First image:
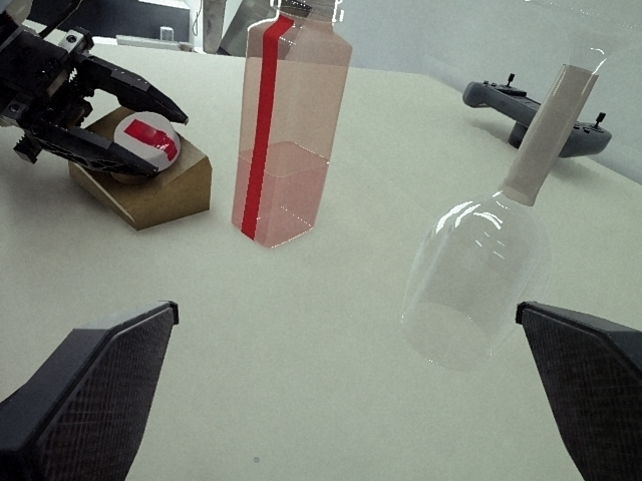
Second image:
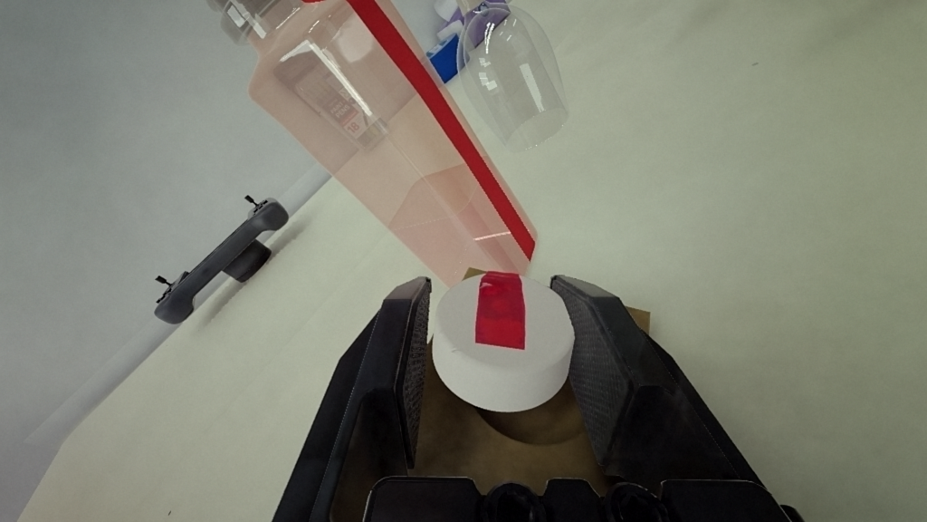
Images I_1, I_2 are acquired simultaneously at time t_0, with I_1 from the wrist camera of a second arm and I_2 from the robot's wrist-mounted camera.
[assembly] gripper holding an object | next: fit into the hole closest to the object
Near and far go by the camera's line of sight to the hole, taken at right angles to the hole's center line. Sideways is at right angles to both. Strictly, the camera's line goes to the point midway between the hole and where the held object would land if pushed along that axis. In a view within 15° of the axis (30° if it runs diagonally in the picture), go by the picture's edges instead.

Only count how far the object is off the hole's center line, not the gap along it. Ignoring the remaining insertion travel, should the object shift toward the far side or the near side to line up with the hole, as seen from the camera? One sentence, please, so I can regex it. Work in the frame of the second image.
It should shift toward the near side.
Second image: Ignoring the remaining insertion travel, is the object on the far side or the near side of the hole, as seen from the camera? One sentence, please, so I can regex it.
It is on the far side.
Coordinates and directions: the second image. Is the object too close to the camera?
No.
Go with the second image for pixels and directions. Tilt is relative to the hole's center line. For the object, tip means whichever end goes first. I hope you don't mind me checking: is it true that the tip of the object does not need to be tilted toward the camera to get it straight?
Yes
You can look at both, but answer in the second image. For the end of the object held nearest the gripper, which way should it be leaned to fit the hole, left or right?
left
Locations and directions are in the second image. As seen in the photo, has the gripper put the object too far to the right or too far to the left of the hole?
It has put it too far to the left.
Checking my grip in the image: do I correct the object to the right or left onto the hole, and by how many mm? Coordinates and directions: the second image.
Right, 9.8 mm
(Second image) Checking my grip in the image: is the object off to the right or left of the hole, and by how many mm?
Left, 9.8 mm
